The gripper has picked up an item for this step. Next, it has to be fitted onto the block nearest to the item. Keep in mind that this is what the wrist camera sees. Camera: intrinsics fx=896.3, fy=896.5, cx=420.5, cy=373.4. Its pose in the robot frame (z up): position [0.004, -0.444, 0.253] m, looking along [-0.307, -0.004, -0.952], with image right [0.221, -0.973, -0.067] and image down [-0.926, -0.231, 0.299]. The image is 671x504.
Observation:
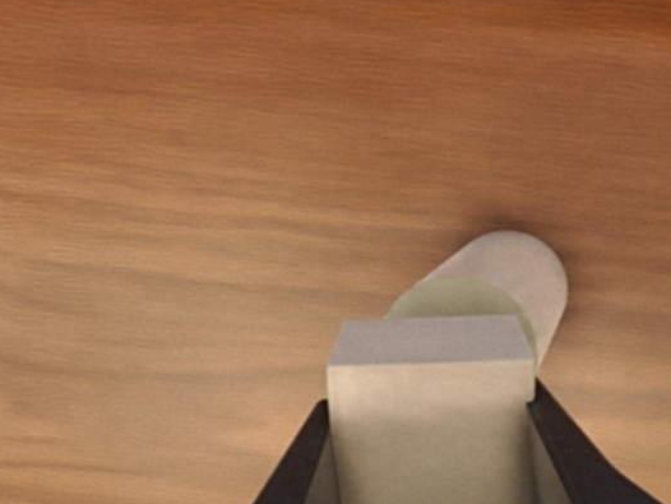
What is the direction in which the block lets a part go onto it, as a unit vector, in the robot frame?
[0.00, 0.00, -1.00]
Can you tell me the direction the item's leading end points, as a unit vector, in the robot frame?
[-0.01, 0.07, -1.00]
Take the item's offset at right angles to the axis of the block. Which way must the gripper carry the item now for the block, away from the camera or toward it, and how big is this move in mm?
Toward the camera, 3.2 mm.
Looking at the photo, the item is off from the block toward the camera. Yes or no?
No
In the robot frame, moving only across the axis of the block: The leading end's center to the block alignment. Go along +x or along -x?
+x
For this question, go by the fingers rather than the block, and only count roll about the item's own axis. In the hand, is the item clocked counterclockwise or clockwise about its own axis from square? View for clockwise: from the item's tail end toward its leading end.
clockwise
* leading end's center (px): (431, 394)
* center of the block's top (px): (456, 356)
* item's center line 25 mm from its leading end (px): (433, 448)
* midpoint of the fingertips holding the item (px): (422, 402)
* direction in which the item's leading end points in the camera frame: [0.00, -0.30, 0.95]
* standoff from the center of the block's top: 15.3 mm
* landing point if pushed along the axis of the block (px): (435, 369)
